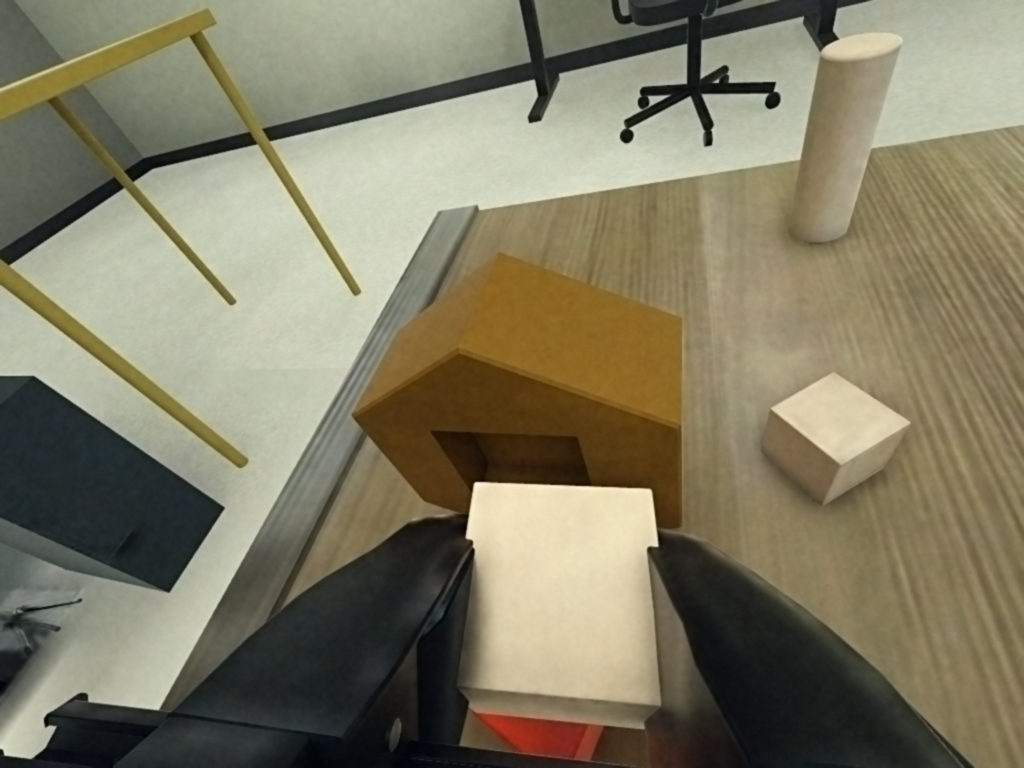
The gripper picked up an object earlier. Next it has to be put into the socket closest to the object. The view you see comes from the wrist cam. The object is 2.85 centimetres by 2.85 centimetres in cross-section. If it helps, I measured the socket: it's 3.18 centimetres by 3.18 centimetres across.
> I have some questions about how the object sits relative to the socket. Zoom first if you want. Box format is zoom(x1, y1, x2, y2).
zoom(180, 148, 800, 768)
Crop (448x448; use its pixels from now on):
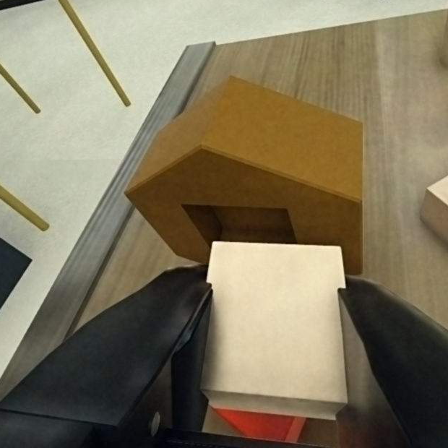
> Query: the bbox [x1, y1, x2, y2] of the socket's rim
[180, 204, 303, 263]
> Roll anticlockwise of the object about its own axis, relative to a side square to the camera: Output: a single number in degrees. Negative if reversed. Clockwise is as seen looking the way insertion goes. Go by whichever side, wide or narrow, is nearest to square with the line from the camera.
1
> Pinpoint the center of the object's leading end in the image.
[275, 270]
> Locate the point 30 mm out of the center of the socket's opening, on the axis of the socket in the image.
[219, 338]
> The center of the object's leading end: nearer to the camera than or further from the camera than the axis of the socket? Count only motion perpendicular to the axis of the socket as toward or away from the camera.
nearer
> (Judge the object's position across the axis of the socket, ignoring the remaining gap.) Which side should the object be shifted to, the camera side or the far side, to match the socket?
The far side, 12 mm.
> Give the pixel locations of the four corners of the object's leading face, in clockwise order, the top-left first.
[212, 240], [341, 245], [326, 294], [226, 288]
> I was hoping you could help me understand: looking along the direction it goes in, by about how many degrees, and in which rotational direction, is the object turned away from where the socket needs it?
11° clockwise
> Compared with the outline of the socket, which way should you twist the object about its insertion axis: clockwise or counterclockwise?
Twist it counterclockwise.
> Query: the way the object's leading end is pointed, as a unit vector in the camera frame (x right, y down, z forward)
[0.09, -0.76, 0.65]
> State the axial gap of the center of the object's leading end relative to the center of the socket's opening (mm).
14
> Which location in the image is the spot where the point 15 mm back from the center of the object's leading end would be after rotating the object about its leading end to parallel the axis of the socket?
[264, 332]
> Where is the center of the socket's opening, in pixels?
[245, 235]
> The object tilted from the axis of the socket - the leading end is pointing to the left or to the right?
left
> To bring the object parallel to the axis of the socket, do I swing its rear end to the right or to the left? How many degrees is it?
8° left
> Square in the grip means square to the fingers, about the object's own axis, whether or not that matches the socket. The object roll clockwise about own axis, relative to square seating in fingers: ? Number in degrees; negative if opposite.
0
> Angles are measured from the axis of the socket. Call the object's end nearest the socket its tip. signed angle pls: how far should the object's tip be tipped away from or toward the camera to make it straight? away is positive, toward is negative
-2°
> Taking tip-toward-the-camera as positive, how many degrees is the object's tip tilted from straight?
-2 degrees
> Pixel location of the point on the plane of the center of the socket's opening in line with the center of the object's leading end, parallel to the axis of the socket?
[283, 224]
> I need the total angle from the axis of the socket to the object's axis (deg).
8
